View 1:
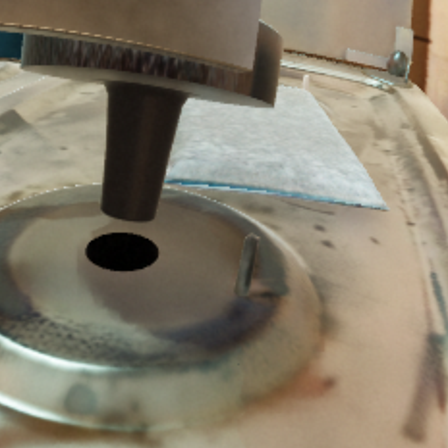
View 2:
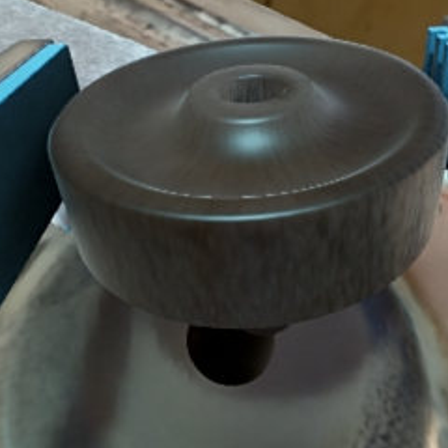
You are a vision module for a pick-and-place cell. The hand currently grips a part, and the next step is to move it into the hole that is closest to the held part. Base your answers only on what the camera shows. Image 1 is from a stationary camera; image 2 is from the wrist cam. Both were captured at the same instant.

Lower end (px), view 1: (127, 216)
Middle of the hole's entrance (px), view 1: (122, 250)
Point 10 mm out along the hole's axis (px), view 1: (122, 220)
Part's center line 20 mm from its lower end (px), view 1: (138, 141)
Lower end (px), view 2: (265, 308)
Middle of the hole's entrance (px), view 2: (231, 337)
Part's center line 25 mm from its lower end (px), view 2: (259, 221)
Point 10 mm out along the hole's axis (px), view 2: (238, 317)
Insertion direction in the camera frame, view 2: [-0.20, 0.76, 0.62]
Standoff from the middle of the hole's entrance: 14.3 mm
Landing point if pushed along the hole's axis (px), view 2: (253, 338)
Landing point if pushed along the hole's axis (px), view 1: (126, 261)
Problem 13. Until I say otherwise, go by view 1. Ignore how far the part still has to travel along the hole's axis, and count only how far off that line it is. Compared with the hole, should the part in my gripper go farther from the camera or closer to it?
It should go farther from the camera.
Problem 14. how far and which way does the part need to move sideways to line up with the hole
1.3 mm left
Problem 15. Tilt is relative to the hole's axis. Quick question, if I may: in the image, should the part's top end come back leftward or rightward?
It should come back 8° leftward.
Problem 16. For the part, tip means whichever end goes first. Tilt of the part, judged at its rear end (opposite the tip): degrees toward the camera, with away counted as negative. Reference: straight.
-16°
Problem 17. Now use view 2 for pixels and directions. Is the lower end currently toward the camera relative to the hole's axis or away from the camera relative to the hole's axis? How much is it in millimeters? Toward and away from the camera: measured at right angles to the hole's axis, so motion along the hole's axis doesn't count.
1.9 mm away
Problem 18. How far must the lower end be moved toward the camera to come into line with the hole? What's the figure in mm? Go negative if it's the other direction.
1.9
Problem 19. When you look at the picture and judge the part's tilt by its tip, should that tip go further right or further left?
The tip should go further left.
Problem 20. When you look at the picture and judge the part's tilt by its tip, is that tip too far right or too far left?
The tip is too far right.
